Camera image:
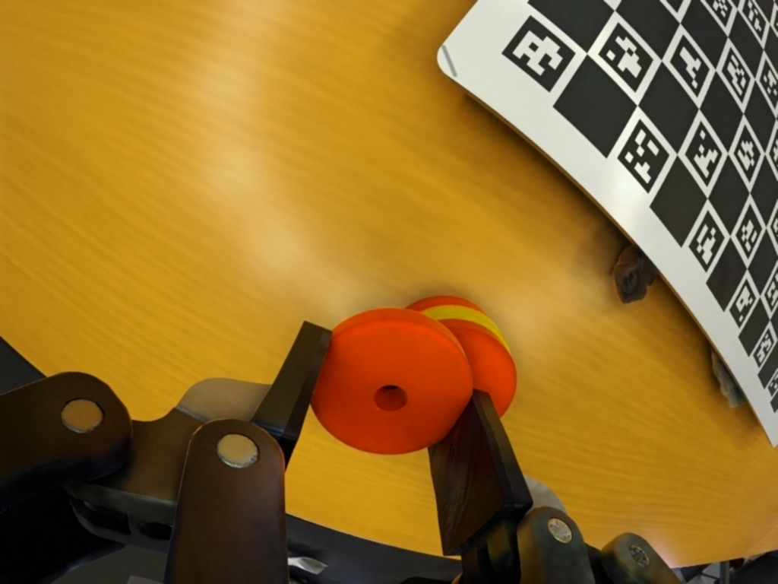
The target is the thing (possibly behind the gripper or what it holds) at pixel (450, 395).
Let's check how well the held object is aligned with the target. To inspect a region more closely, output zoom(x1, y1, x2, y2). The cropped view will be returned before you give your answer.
zoom(110, 80, 540, 510)
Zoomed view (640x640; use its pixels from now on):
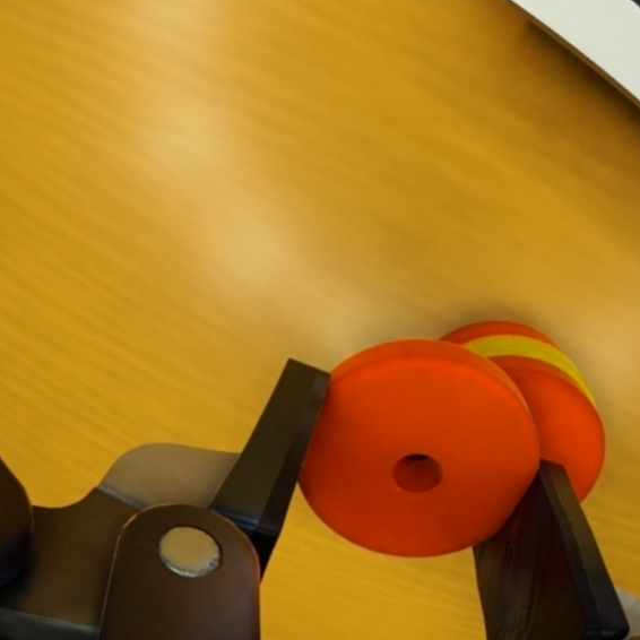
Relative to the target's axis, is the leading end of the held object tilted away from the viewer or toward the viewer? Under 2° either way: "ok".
ok
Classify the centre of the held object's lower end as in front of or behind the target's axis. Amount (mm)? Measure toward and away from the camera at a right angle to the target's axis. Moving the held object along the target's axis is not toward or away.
11 mm in front
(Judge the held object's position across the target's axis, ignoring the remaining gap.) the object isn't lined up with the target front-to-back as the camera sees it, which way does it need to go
back, away from the camera
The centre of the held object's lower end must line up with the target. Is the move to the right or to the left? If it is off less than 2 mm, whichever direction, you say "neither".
Right
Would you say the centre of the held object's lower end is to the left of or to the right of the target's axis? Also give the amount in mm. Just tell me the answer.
15 mm left
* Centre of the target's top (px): [506, 469]
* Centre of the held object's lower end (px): [416, 441]
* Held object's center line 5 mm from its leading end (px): [416, 458]
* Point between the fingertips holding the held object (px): [408, 461]
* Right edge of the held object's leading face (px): [529, 424]
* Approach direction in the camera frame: [-0.01, -0.35, 0.94]
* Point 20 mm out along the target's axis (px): [525, 547]
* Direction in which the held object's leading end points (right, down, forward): [-0.01, -0.34, 0.94]
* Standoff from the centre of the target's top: 3 mm
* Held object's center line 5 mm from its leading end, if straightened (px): [416, 459]
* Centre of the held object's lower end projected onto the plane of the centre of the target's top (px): [416, 432]
